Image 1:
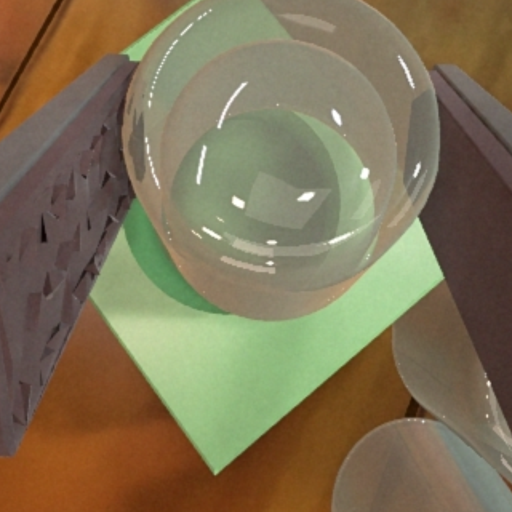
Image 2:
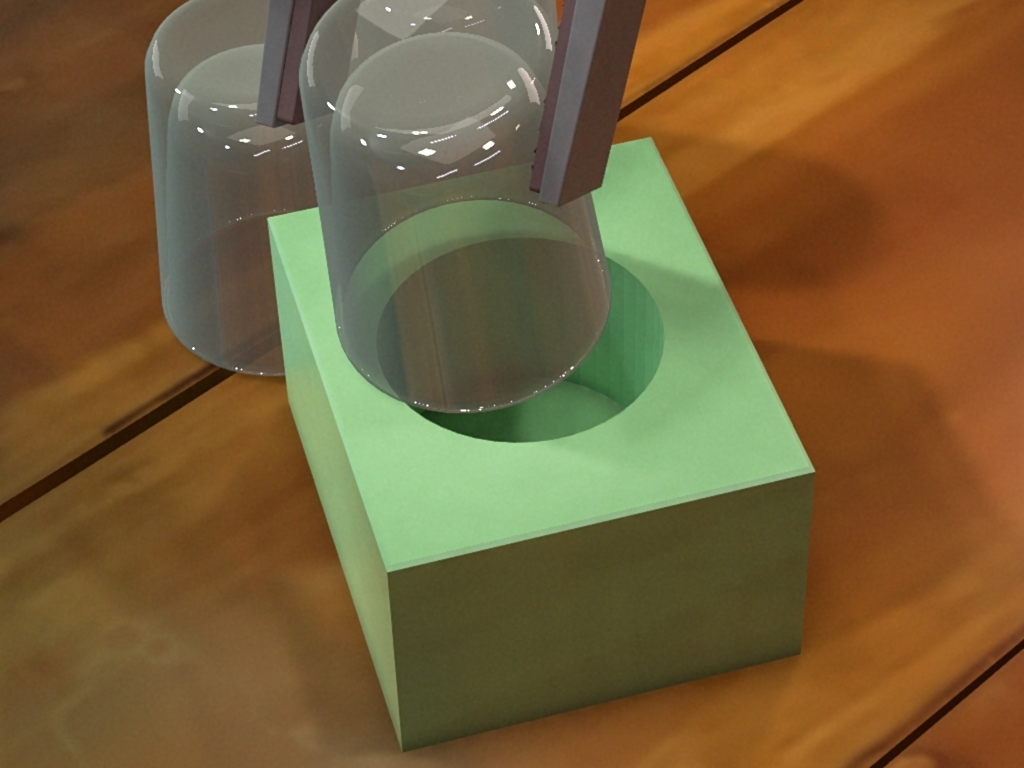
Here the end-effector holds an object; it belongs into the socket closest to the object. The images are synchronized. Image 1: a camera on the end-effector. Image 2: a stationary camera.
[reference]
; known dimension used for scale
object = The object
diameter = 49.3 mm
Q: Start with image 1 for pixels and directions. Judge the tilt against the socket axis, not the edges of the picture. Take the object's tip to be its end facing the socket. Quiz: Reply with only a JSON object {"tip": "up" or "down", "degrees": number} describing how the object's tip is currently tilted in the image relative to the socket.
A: {"tip": "down", "degrees": 9}

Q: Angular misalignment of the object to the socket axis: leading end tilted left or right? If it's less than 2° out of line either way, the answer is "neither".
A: neither

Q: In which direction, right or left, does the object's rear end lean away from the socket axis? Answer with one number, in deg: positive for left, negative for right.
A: -1

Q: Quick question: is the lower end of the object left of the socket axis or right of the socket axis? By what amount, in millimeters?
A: 9.5 mm right

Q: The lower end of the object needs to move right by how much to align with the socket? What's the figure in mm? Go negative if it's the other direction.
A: -9.5

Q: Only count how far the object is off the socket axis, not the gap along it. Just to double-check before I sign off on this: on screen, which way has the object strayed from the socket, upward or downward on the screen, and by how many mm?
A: Downward, 1.5 mm

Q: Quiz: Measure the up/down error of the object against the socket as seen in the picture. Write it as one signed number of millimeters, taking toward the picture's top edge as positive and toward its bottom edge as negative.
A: -1.5 mm
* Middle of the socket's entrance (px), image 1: (230, 200)
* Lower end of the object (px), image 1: (271, 206)
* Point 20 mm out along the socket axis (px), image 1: (224, 195)
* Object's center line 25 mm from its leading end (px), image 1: (274, 181)
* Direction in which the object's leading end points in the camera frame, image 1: [-0.03, 0.33, 0.94]
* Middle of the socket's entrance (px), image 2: (520, 336)
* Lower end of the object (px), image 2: (473, 302)
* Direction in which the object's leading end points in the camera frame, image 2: [0.10, 0.59, 0.80]
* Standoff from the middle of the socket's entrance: 3.6 mm
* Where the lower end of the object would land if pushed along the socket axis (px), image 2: (473, 317)
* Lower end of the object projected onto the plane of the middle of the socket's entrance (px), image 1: (271, 206)

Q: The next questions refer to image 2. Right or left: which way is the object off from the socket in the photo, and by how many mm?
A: Left, 8.1 mm

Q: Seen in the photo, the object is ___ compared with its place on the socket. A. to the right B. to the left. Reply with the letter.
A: B

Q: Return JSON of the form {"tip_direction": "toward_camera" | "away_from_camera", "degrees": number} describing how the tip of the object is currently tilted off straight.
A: {"tip_direction": "away_from_camera", "degrees": 7}

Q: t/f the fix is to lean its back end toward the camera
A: false
